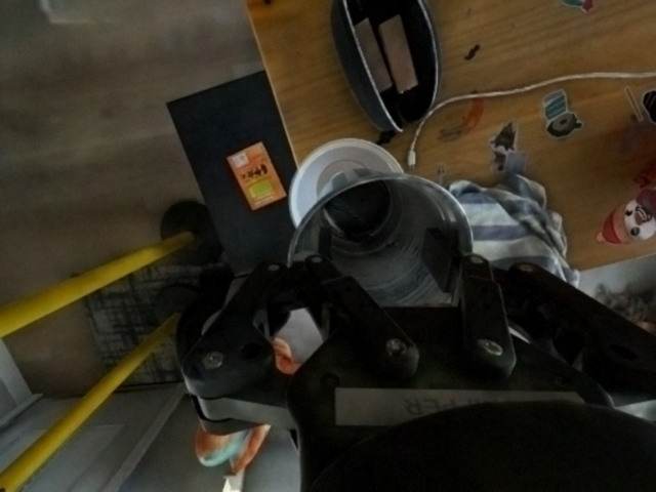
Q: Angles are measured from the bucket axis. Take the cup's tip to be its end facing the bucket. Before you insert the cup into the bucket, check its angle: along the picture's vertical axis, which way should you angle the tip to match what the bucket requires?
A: Down
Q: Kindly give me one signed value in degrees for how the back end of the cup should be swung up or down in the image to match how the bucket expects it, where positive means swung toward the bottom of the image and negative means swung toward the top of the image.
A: -8°
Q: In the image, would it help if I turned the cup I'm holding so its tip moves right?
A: Yes
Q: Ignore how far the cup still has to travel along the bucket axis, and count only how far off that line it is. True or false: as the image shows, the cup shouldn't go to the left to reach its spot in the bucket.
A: False
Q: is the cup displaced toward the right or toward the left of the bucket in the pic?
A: toward the right
